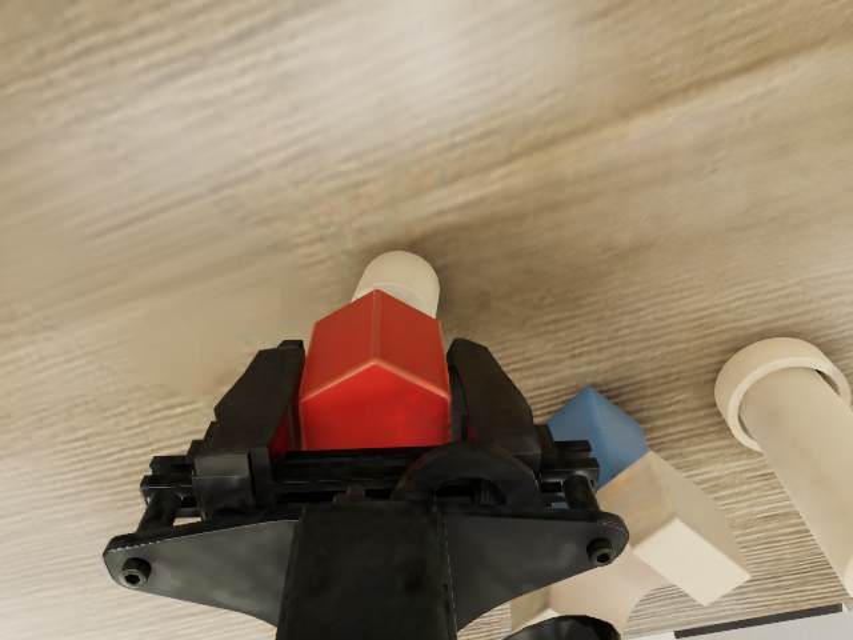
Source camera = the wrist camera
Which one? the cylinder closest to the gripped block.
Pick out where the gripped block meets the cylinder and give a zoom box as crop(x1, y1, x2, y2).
crop(220, 280, 470, 530)
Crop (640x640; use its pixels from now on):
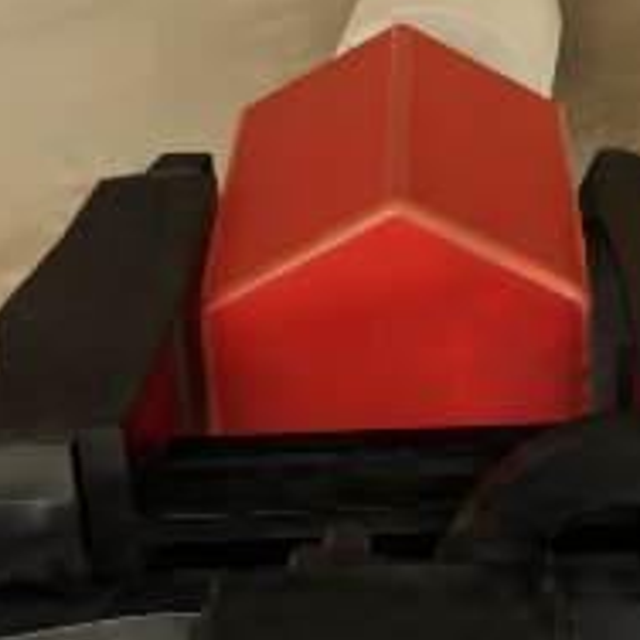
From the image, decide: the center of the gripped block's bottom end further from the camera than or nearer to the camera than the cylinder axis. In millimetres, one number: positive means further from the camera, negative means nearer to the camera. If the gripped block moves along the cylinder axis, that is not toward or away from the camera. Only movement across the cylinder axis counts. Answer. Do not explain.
4.2
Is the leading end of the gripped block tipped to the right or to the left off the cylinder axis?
Left
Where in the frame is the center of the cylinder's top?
[432, 113]
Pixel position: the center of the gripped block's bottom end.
[404, 185]
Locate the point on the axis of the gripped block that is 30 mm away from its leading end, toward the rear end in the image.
[401, 334]
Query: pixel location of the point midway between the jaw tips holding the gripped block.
[402, 241]
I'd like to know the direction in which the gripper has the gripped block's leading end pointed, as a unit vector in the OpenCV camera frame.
[-0.06, -0.47, 0.88]
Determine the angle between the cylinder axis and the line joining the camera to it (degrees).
28 degrees
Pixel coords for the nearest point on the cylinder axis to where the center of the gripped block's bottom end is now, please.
[419, 158]
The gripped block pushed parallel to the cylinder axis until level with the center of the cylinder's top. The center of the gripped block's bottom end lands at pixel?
[419, 139]
